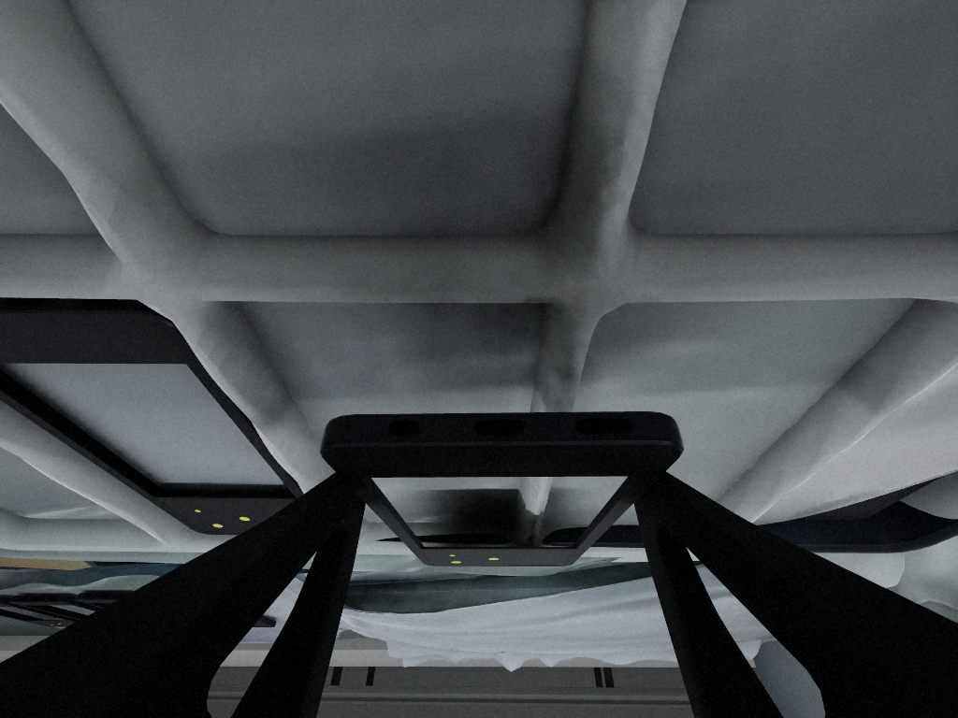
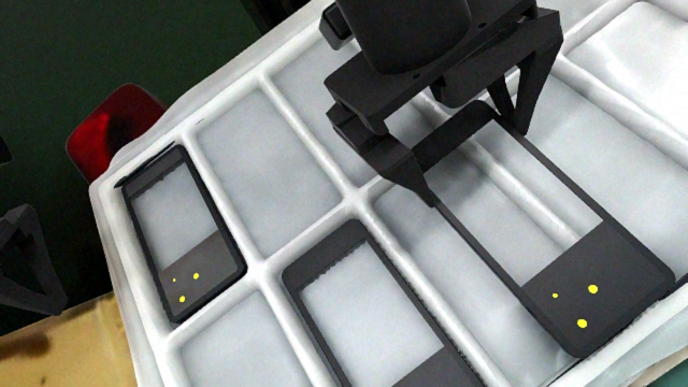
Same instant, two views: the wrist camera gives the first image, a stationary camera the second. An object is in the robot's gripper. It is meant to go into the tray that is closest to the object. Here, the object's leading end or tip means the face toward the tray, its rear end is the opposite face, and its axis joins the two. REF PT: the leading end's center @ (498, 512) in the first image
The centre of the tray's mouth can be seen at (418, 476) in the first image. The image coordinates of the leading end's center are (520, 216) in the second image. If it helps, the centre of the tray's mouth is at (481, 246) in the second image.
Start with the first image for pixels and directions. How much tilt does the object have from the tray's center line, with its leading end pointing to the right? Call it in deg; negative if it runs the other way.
-1

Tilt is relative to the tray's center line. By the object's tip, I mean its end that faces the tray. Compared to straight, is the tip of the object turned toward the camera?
Yes

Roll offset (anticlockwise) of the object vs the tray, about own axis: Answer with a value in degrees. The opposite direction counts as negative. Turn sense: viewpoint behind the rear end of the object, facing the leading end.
1

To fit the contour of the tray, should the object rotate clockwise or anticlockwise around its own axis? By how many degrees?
1° clockwise
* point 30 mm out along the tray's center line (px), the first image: (409, 561)
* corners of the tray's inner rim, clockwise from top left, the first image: (165, 302), (579, 300), (526, 549), (352, 548)
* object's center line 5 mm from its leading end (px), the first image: (498, 527)
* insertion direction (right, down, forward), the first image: [0.01, -0.75, 0.66]
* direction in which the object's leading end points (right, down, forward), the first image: [0.01, -0.83, 0.56]
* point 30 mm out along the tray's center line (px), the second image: (480, 232)
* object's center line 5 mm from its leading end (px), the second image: (522, 214)
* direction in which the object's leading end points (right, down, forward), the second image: [0.22, 0.31, 0.92]
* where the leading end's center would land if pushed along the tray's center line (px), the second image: (519, 223)
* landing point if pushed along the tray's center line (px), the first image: (497, 480)

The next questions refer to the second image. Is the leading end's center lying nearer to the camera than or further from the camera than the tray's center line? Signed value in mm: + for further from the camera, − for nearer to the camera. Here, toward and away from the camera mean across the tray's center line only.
19
